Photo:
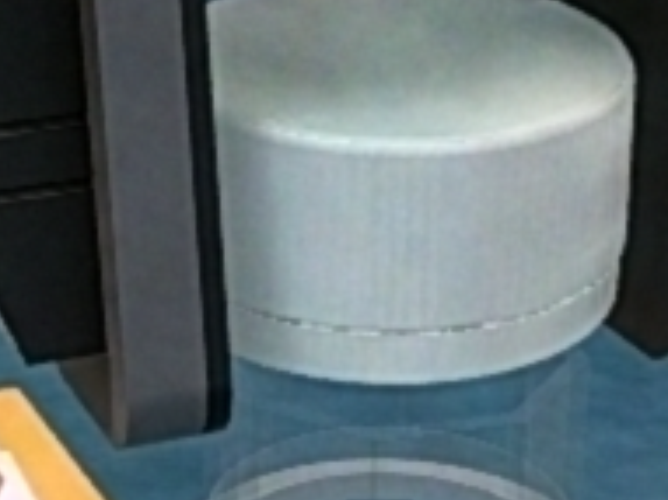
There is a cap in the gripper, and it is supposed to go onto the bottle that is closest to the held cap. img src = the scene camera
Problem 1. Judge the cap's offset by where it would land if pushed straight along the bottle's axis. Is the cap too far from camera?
Yes
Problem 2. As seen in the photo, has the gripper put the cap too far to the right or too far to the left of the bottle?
It has put it too far to the left.
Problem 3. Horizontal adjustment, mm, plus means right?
0.6 mm
